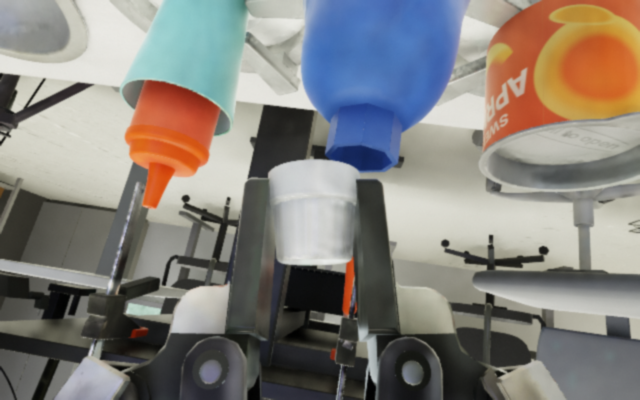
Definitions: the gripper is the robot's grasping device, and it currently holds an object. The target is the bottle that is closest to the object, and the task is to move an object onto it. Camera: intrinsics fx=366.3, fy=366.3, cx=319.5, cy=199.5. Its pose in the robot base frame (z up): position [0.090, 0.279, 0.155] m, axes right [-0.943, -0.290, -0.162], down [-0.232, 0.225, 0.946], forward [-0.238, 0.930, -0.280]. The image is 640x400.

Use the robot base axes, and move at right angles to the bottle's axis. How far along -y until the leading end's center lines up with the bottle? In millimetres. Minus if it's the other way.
5.3
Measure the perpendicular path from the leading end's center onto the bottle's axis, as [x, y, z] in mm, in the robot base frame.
[-10.9, -5.3, 0.0]
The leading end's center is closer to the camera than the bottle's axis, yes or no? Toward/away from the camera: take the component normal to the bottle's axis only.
No
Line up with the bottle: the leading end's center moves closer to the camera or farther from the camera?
Closer
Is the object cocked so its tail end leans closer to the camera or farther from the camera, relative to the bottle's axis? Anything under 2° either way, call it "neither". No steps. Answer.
neither
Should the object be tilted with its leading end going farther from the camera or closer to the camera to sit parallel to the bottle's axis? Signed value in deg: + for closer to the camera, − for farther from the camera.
-1
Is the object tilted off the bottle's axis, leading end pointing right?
No
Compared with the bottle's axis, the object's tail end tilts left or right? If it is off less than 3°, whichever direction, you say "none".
Right
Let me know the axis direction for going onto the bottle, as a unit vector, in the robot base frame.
[0.00, 0.00, -1.00]
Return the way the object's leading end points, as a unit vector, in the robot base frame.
[0.17, 0.03, -0.99]
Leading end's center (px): (313, 174)
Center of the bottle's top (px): (361, 159)
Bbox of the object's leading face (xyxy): [268, 157, 359, 188]
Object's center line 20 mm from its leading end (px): (314, 248)
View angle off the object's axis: 71°
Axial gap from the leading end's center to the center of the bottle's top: 5.8 mm
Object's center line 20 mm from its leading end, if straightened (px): (300, 247)
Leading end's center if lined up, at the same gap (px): (358, 179)
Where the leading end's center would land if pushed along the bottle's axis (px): (317, 155)
